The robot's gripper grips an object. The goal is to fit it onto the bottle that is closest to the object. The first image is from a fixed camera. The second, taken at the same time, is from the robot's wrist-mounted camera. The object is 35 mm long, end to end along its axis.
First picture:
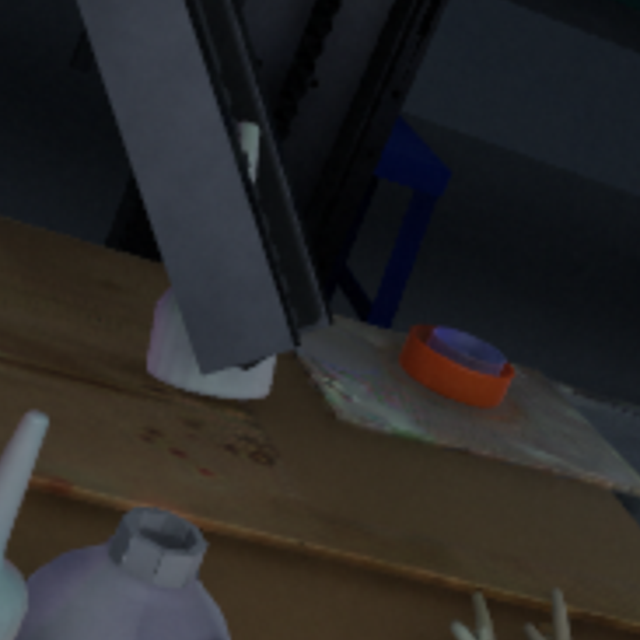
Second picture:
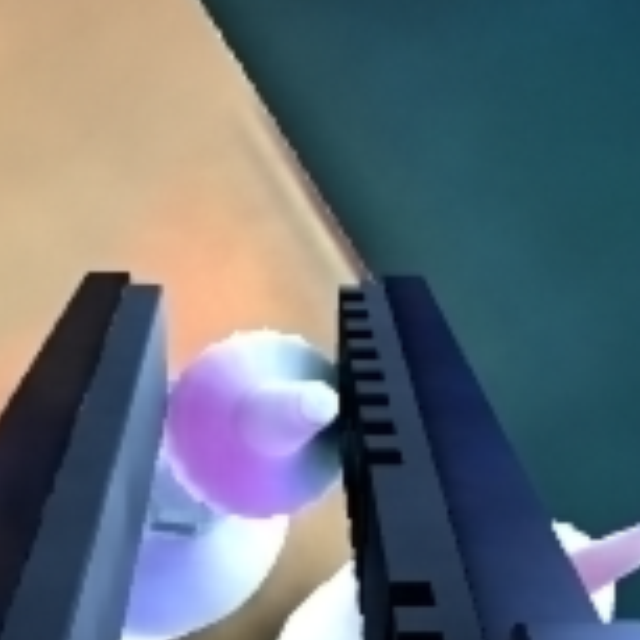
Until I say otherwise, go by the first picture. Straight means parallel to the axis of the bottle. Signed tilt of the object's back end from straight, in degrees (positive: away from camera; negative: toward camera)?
+2°
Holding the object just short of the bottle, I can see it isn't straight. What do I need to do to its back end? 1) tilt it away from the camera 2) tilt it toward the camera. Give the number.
2
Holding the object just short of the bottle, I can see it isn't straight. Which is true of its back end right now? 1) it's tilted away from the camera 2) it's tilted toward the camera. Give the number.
1
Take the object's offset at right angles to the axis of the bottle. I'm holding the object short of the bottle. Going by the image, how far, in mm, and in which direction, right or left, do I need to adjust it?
2 mm, right
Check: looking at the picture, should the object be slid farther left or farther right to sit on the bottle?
Farther right
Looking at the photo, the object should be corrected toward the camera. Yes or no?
No
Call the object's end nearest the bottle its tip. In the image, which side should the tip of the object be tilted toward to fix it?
Left
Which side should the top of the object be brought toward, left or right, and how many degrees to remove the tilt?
Right, 12°
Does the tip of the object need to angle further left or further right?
Further left
